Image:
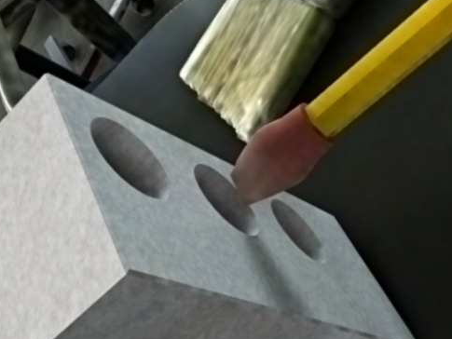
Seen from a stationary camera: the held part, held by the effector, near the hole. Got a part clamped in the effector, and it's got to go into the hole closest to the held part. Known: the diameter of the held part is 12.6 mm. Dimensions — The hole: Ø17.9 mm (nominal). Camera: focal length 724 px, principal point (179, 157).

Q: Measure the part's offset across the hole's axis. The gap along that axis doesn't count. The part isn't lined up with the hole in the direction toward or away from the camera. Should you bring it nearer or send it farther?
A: Nearer

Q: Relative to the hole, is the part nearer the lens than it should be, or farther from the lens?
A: Farther

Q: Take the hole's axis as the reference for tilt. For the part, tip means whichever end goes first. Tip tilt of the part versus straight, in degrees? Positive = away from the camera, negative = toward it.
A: +9°

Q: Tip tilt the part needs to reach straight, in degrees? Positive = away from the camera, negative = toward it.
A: -9°

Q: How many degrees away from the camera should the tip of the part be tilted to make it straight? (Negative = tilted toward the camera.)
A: -9°
